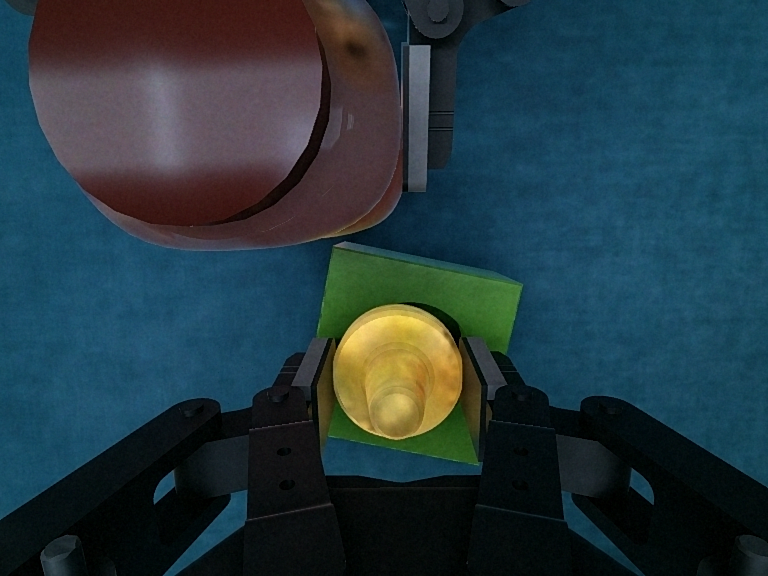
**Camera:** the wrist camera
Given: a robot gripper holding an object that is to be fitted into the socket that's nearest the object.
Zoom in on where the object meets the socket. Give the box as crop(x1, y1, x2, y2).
crop(290, 230, 540, 480)
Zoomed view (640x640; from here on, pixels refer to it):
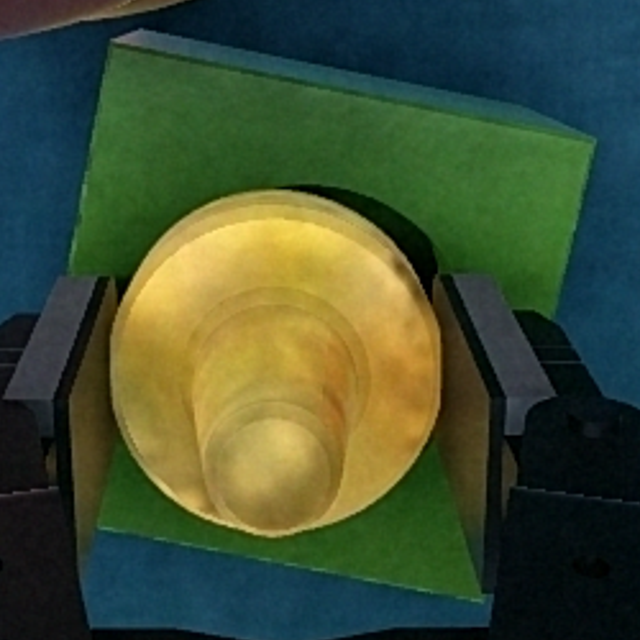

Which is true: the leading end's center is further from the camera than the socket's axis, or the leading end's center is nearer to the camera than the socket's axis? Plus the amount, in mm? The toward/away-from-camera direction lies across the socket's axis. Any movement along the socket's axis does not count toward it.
nearer, 1.2 mm

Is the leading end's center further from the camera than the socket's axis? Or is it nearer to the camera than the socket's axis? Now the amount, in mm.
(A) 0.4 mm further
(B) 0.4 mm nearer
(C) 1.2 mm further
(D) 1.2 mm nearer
D

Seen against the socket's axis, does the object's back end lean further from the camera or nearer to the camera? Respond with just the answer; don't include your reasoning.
nearer
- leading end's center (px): (275, 343)
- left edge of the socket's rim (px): (146, 362)
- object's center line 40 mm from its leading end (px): (275, 439)
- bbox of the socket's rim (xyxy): [148, 185, 470, 499]
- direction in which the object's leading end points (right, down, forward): [0.03, -0.08, 1.00]
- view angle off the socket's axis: 17°
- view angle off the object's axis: 14°
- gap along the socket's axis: 1.5 mm
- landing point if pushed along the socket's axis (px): (274, 340)
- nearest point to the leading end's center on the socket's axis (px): (308, 348)
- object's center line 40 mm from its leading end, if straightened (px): (282, 459)
